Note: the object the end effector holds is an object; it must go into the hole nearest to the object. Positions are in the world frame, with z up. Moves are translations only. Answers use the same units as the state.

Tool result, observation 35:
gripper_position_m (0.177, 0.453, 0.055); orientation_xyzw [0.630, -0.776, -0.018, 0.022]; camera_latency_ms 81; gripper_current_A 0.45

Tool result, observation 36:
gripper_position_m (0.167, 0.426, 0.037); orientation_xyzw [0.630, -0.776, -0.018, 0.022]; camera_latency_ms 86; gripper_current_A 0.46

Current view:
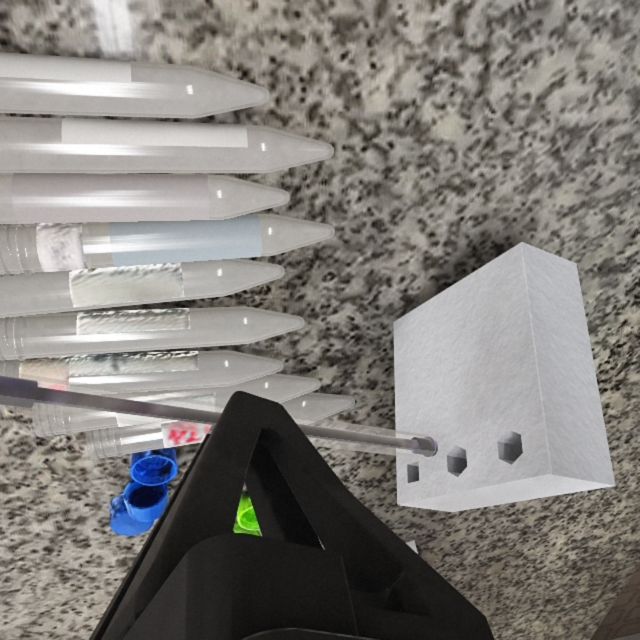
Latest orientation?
[0.630, -0.776, -0.018, 0.022]
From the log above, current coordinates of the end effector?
(0.167, 0.426, 0.037)
